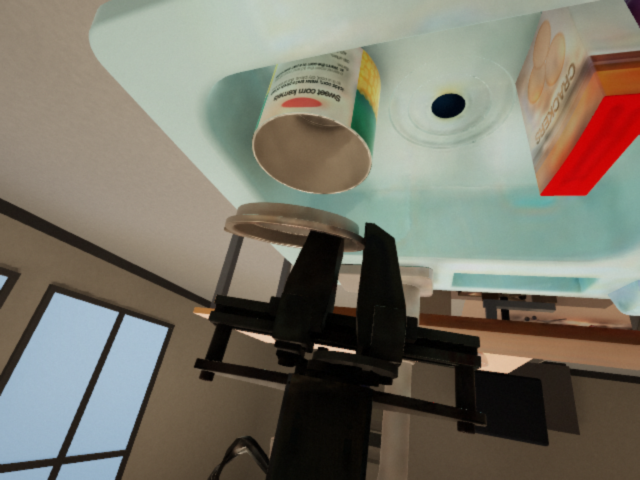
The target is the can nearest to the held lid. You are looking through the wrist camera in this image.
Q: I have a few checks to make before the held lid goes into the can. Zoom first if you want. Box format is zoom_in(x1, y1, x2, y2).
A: zoom_in(180, 30, 440, 290)
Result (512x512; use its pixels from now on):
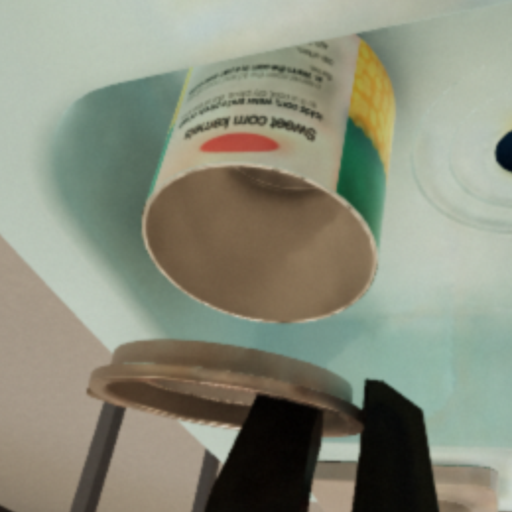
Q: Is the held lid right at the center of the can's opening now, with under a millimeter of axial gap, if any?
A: no
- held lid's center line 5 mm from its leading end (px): x=230, y=396
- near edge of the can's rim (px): x=276, y=171
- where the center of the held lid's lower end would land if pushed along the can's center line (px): x=259, y=256
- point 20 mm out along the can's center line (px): x=244, y=322
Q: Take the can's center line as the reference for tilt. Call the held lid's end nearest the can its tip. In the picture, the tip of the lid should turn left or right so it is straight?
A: right
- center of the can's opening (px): x=258, y=256
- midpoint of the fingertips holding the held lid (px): x=345, y=401
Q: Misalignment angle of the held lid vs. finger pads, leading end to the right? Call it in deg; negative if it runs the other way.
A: 0
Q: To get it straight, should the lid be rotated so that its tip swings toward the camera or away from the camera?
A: Away from the camera
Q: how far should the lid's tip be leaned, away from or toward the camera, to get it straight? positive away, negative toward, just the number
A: +16°
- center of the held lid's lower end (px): x=234, y=374
